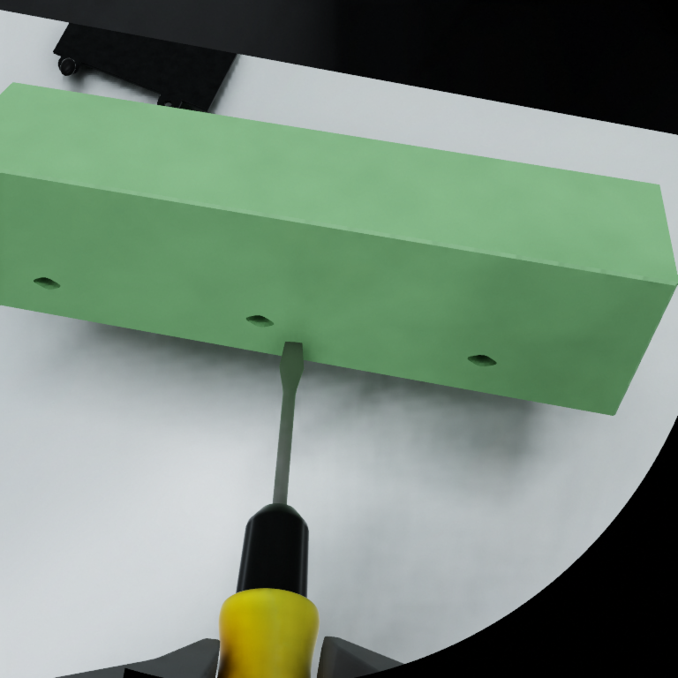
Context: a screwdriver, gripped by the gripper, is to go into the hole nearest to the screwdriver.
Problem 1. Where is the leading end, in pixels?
(293, 342)

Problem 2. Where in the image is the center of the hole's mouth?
(259, 321)

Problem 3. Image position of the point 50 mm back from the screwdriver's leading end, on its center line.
(277, 532)

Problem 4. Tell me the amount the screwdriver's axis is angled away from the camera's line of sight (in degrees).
46°

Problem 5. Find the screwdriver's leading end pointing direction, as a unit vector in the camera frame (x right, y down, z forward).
[0.02, -0.71, 0.71]

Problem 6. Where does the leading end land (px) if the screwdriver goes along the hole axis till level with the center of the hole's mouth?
(295, 337)

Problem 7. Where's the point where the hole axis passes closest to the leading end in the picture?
(257, 326)

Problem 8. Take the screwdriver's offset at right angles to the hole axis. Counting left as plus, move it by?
9.0 mm

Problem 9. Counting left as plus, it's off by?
-9.0 mm

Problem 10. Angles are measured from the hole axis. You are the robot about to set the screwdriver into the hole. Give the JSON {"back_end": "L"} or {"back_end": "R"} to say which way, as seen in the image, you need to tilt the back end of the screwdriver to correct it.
{"back_end": "L"}

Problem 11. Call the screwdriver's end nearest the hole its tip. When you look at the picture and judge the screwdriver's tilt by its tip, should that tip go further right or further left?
The tip should go further right.

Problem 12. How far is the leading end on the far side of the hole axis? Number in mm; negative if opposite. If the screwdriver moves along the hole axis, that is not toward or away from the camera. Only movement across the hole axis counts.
1.1

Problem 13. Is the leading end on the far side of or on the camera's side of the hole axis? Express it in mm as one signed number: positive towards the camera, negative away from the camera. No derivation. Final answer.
-1.1
